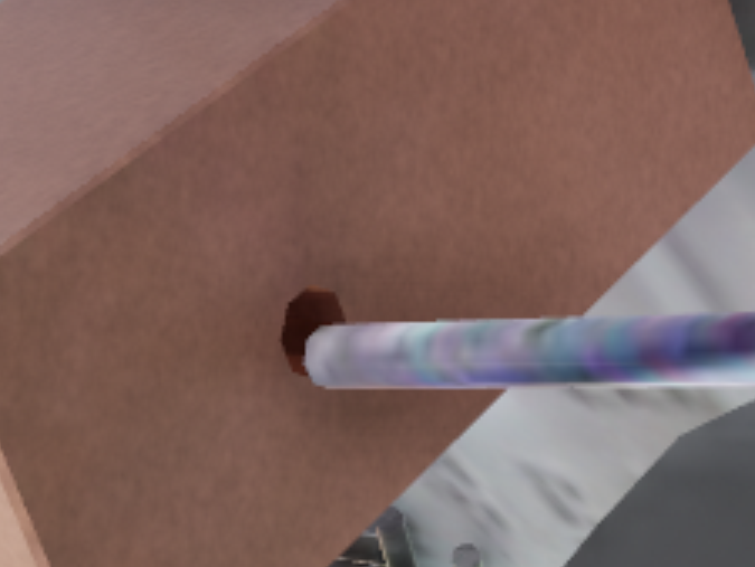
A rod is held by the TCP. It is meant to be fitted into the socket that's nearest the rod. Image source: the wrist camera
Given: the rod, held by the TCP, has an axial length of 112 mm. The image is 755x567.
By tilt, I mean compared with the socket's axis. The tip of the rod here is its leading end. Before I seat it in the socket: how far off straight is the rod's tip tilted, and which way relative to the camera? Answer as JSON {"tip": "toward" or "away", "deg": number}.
{"tip": "away", "deg": 2}
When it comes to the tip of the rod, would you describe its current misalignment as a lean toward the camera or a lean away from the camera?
Away
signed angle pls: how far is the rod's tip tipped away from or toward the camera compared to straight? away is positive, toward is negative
+2°
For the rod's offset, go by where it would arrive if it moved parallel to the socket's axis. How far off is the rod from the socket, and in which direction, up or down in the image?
1.8 mm down
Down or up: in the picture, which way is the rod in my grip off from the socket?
down
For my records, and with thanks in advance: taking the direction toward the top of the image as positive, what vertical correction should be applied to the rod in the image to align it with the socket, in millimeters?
+1.8 mm
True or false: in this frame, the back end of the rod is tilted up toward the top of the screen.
True
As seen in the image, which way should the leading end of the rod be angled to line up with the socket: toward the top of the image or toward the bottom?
top
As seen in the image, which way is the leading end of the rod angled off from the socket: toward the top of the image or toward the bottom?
bottom
